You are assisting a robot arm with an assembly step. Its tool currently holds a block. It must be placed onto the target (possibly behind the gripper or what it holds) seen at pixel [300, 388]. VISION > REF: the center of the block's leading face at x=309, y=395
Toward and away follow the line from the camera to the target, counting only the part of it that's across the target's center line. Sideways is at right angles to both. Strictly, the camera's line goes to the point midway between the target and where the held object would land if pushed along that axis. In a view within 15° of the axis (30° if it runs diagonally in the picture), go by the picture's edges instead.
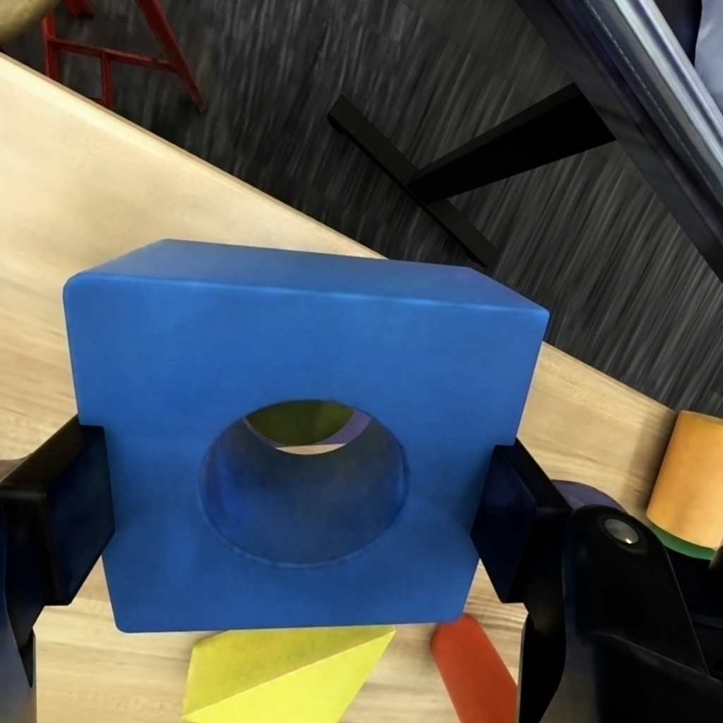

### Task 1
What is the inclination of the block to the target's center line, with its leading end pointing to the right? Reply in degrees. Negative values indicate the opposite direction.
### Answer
11.7
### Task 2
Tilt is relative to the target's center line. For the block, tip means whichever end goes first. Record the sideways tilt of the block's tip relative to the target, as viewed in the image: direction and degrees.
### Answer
Right, 11.7°
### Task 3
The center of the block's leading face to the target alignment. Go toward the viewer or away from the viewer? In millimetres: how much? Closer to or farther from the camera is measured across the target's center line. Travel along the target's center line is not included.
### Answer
away, 1.5 mm
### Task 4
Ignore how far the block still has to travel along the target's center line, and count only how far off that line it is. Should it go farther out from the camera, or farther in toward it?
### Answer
Farther out from the camera, 1.5 mm.
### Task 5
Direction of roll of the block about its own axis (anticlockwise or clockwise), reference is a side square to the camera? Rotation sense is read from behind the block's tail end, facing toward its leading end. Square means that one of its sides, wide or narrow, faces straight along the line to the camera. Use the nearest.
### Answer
clockwise
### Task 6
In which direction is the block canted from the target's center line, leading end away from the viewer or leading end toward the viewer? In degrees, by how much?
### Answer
toward, 6.2 degrees
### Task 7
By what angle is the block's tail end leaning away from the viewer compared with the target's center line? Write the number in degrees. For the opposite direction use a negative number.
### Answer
6.2
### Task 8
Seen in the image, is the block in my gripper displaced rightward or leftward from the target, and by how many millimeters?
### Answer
Rightward, 1.6 mm
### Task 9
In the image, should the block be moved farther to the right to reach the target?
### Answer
No
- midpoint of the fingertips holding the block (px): x=311, y=409
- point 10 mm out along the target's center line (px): x=304, y=398
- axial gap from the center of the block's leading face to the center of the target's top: 14.3 mm
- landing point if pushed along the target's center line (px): x=303, y=381
